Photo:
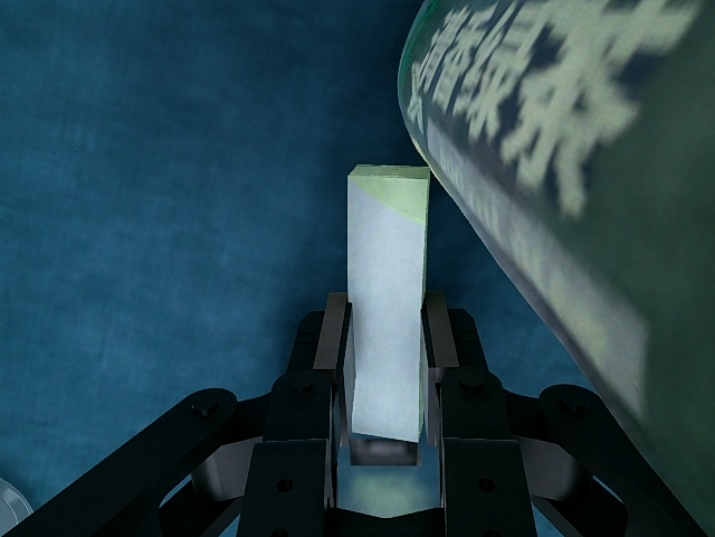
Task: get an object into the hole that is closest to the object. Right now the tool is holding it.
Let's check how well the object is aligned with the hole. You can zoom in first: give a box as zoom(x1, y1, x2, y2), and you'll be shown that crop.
zoom(230, 127, 640, 537)
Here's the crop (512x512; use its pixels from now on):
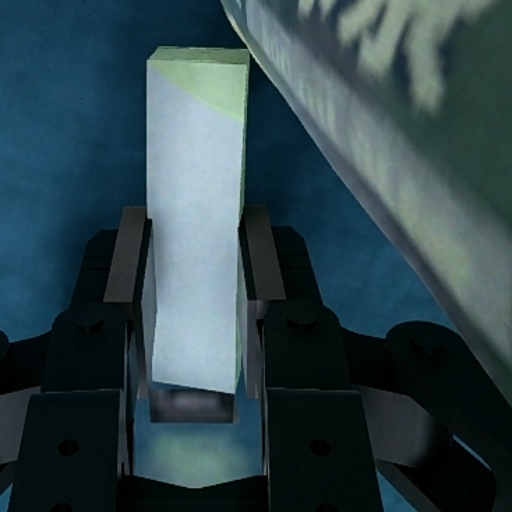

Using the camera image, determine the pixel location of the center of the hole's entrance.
(193, 405)

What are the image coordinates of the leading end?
(197, 376)

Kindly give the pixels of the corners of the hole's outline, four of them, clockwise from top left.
(149, 389), (235, 389), (240, 423), (148, 423)

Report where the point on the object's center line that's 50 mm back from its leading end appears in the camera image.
(198, 174)

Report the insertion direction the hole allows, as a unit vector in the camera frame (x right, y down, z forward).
[0.01, 0.93, 0.37]

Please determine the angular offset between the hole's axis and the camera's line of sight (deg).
50°

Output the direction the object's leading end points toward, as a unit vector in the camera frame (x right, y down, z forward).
[0.01, 0.93, 0.36]

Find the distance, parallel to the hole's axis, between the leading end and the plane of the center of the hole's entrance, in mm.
12.7 mm

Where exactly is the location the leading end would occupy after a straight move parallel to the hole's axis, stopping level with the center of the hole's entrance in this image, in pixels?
(196, 420)

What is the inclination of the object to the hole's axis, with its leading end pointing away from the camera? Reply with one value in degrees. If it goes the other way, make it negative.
0

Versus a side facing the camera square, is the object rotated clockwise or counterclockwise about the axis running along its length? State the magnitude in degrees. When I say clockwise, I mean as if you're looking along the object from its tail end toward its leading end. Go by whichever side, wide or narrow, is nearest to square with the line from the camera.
Clockwise, 13°

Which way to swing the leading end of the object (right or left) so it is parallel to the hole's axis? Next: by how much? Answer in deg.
0°

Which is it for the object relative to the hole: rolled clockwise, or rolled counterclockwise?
Clockwise

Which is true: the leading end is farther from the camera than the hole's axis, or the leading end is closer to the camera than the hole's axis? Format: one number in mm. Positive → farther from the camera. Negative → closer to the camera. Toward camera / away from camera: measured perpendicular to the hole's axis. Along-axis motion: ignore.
-5.1

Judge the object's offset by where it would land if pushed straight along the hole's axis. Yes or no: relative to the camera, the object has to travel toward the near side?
No

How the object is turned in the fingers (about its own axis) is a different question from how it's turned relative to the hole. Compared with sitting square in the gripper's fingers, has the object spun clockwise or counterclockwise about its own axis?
Clockwise

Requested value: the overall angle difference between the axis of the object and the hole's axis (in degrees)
1°
